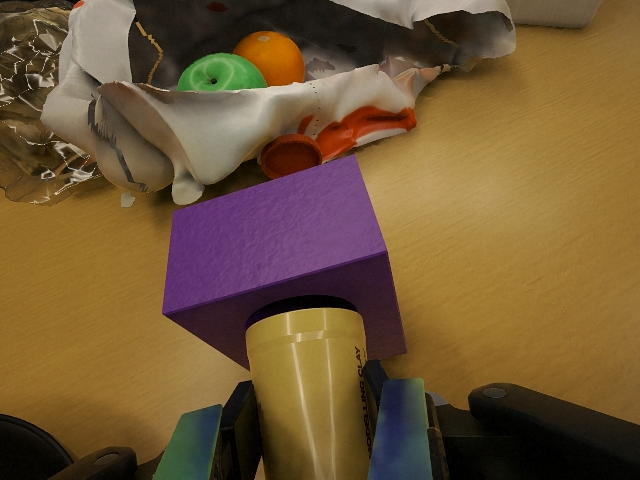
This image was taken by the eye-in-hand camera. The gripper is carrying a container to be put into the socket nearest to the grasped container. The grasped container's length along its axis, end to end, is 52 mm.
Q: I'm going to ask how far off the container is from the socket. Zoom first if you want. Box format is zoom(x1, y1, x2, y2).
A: zoom(90, 120, 450, 480)
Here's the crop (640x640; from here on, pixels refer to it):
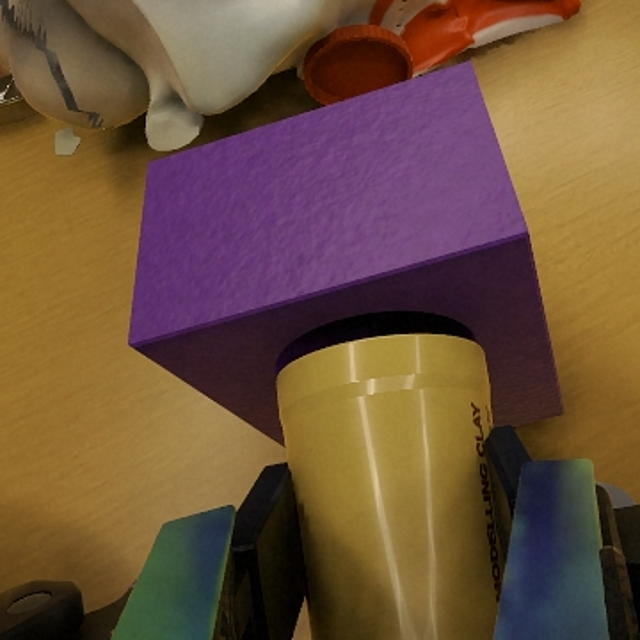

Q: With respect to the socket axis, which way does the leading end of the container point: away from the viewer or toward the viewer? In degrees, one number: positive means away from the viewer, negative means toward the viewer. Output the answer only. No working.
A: -8

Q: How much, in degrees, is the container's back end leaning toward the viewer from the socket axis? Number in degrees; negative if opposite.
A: -8

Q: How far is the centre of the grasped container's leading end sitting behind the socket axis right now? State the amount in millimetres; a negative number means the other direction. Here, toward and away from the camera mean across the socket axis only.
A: -11.3

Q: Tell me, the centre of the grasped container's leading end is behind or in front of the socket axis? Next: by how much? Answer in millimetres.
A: in front, 11.3 mm

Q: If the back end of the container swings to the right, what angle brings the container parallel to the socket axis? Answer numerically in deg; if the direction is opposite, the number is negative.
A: +1

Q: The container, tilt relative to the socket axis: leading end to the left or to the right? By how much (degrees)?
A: right, 1 deg
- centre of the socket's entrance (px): (378, 362)
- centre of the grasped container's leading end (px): (382, 369)
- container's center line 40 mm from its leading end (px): (409, 576)
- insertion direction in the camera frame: [-0.16, -0.78, 0.60]
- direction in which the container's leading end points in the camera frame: [-0.15, -0.86, 0.48]
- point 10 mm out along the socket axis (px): (384, 402)
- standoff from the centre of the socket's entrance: 6.9 mm
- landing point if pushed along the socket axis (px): (378, 341)
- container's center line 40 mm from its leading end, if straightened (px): (412, 573)
